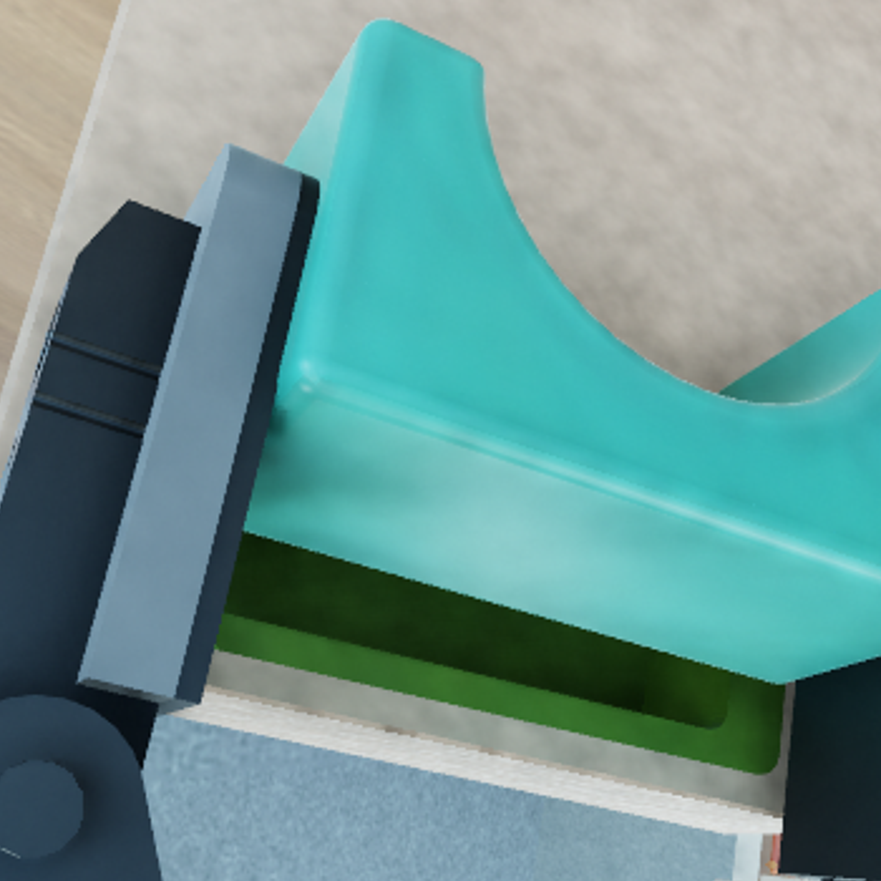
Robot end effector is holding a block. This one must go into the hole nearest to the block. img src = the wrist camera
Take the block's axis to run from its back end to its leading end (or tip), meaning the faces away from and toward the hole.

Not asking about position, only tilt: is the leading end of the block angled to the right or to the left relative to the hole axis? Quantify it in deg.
5° left
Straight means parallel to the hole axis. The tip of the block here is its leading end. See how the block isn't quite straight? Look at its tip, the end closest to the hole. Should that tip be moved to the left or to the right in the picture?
Right
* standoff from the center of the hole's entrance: 5.8 mm
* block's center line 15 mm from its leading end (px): [614, 401]
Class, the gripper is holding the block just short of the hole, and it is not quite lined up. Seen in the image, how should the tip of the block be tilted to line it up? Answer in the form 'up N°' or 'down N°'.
up 5°
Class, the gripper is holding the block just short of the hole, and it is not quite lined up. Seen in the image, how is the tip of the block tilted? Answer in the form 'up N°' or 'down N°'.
down 5°
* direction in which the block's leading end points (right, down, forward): [-0.44, 0.30, 0.85]
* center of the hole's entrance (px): [466, 505]
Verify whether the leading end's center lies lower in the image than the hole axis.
no
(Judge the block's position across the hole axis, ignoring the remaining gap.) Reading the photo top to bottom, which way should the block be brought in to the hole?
Toward the bottom
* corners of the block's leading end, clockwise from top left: [249, 214], [788, 419], [780, 690], [177, 519]
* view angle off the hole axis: 26°
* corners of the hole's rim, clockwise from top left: [187, 258], [754, 443], [725, 734], [101, 583]
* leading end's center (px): [526, 462]
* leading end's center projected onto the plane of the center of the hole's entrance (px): [501, 478]
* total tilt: 7°
